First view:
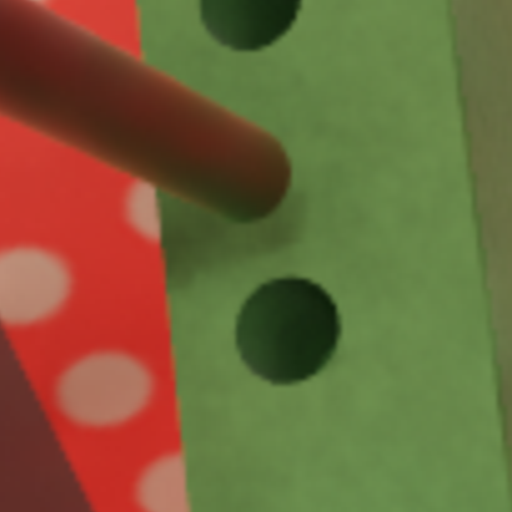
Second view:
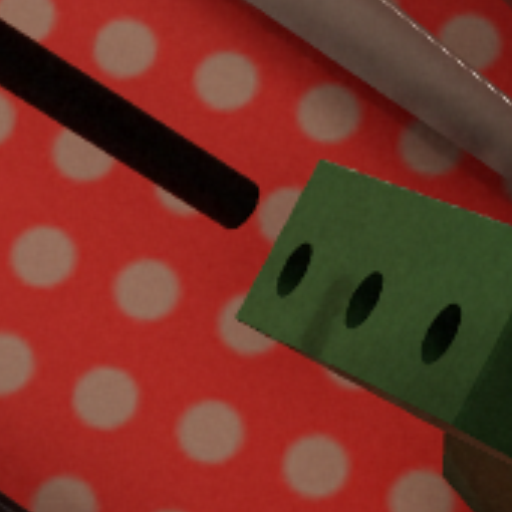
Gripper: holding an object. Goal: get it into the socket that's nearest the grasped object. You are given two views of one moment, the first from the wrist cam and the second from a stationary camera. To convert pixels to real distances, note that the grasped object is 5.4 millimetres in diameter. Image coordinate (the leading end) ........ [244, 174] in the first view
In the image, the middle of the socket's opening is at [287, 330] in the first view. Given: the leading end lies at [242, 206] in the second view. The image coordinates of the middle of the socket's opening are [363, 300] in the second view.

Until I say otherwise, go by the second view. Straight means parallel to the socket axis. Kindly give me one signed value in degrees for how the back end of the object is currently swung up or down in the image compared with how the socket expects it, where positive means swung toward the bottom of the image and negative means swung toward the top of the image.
-3°
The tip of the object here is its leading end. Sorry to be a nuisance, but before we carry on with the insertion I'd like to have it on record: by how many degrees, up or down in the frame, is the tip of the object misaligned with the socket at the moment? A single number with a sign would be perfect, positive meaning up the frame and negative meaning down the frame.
-3°
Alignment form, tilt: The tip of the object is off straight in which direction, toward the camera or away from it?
The tip is off straight by 8° away from the camera.
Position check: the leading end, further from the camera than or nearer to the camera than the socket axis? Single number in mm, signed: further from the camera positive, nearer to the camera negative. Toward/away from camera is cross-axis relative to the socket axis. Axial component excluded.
5.4
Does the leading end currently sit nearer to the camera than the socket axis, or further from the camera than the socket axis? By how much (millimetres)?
further, 5.4 mm
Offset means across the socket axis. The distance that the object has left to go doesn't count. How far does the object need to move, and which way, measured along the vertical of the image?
2.3 mm toward the bottom
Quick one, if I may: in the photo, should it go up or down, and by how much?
Down, 2.3 mm
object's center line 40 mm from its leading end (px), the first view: [31, 65]
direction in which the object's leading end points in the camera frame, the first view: [0.35, 0.15, 0.93]
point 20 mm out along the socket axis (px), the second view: [194, 207]
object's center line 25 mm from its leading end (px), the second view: [44, 80]
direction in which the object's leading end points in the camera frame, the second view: [0.72, 0.46, 0.52]
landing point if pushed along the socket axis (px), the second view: [356, 270]
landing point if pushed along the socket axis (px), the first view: [317, 233]
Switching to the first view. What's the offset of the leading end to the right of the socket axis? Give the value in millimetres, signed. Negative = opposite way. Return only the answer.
2.1
